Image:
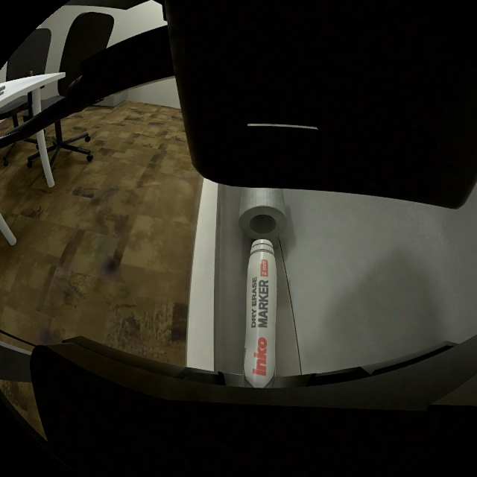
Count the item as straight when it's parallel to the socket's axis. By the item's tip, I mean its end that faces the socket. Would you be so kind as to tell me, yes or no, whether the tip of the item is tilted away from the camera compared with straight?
No
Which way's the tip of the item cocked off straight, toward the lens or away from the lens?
Toward
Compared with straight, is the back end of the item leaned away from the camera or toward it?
Away from the camera
